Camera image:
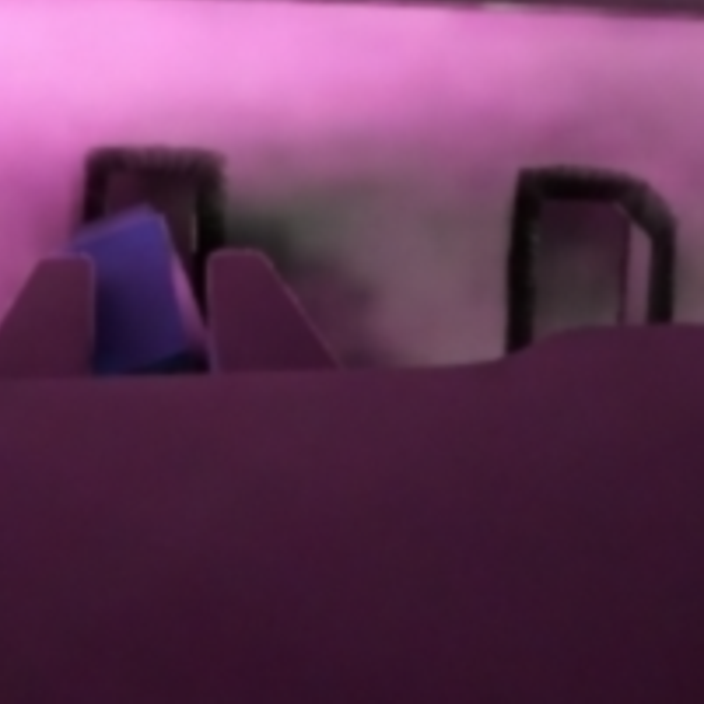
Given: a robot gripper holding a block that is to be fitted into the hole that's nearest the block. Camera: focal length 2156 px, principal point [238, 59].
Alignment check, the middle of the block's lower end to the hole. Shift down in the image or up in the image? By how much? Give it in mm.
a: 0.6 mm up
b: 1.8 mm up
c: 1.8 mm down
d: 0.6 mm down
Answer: b

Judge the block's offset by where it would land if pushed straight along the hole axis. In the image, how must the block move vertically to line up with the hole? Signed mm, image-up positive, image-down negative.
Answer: +1.8 mm

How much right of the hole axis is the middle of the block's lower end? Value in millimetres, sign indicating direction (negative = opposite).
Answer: 0.3

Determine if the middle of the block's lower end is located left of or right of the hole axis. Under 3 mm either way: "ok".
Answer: ok

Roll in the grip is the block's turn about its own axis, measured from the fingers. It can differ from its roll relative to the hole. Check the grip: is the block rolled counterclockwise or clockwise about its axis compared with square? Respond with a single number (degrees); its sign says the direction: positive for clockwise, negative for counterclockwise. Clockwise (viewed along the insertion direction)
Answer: -18.8

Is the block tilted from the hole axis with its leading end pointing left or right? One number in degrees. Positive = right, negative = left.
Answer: -0.8

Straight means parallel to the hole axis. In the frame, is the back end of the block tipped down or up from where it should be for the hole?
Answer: down

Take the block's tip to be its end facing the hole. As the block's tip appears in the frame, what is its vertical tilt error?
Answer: Tip tilted up

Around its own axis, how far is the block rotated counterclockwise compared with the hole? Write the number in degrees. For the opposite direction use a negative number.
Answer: 22.6

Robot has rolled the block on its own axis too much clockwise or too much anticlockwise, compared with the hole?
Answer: anticlockwise

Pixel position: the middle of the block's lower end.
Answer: [151, 314]

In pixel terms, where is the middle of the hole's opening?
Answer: [147, 288]

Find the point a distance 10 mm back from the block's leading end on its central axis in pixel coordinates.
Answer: [151, 354]

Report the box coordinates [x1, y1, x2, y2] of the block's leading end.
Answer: [75, 200, 225, 426]

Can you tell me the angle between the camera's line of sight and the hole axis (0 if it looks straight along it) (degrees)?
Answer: 11.9°

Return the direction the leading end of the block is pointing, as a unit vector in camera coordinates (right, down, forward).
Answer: [-0.04, -0.20, 0.98]

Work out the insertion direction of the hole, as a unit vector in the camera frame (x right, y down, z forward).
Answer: [-0.03, -0.10, 0.99]

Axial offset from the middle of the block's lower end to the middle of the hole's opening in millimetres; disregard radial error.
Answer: Can't tell exactly from nearly end-on: roughly 0 to 18 mm. A look from the side would help.

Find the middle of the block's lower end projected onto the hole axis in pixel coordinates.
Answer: [147, 293]

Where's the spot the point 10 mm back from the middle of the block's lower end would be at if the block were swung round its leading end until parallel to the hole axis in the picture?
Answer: [149, 342]

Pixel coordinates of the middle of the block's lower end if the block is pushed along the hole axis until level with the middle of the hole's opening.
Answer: [151, 310]
